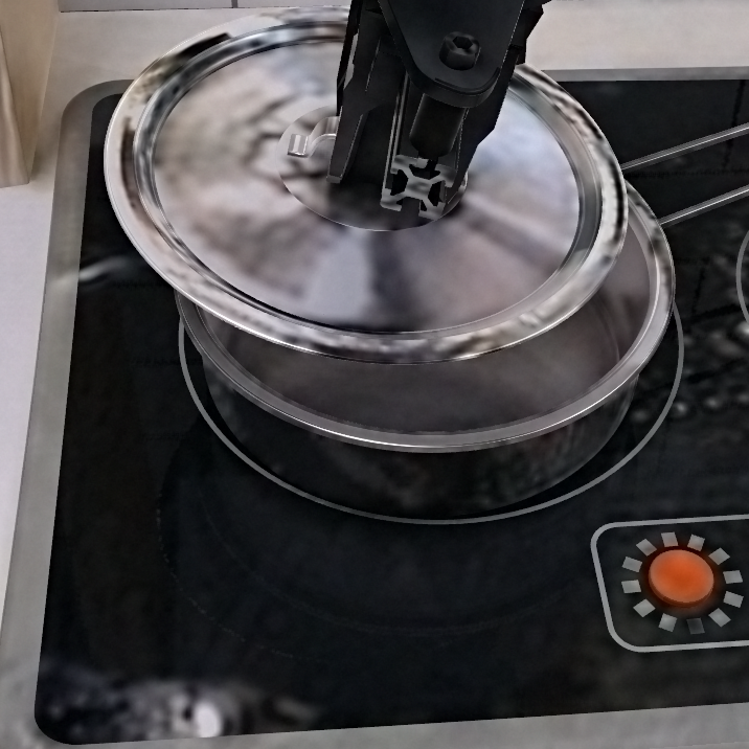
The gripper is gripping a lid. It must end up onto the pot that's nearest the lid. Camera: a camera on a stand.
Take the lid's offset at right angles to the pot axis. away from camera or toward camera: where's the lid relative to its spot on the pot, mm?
away from camera, 5 mm

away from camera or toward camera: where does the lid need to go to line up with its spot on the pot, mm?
toward camera, 5 mm

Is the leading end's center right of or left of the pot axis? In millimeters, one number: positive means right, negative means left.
-11

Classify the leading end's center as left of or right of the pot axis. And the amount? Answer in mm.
11 mm left

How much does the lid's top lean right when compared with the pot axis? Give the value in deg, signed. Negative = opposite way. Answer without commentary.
+7

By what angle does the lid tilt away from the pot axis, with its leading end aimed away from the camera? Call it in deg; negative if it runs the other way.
+2

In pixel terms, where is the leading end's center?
(369, 176)

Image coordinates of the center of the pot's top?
(425, 255)

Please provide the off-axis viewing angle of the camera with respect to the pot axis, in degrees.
47

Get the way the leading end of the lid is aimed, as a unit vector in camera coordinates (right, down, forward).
[-0.17, 0.68, 0.71]

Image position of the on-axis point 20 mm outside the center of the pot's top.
(428, 176)

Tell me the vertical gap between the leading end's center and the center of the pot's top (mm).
15

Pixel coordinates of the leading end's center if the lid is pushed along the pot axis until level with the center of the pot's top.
(369, 235)
